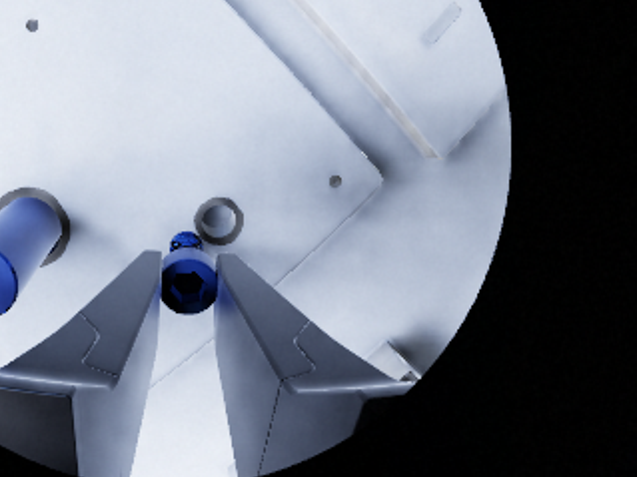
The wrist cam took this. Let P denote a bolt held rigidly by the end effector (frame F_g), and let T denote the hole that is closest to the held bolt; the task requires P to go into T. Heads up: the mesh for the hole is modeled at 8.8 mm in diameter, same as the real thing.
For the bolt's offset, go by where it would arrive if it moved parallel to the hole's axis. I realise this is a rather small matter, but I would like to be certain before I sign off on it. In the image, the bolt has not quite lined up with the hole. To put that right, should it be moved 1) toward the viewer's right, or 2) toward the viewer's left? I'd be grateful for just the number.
1

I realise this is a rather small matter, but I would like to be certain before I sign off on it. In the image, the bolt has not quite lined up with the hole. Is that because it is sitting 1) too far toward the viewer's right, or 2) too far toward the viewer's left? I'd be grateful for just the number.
2

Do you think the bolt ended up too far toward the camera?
No

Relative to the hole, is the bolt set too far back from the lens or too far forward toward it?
Too far back from the lens, 4.2 mm.

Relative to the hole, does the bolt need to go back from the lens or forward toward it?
Forward toward the lens, 4.2 mm.
